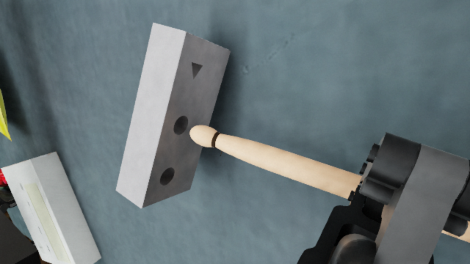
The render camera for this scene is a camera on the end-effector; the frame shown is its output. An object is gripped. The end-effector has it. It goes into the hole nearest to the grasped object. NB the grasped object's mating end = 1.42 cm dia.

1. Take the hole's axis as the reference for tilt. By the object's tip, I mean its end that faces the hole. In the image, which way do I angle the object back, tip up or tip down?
Tip up

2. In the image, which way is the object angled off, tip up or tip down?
Tip down

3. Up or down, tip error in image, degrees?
Down 6.1°

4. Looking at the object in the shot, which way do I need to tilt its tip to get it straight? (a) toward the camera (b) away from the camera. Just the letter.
b

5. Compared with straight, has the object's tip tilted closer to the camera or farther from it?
Closer to the camera.

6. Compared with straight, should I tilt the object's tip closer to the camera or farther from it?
Farther from the camera.

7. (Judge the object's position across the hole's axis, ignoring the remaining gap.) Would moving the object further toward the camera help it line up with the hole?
No

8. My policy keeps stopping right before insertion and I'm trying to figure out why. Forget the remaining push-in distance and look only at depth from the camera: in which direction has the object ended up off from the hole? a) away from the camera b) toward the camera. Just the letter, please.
b
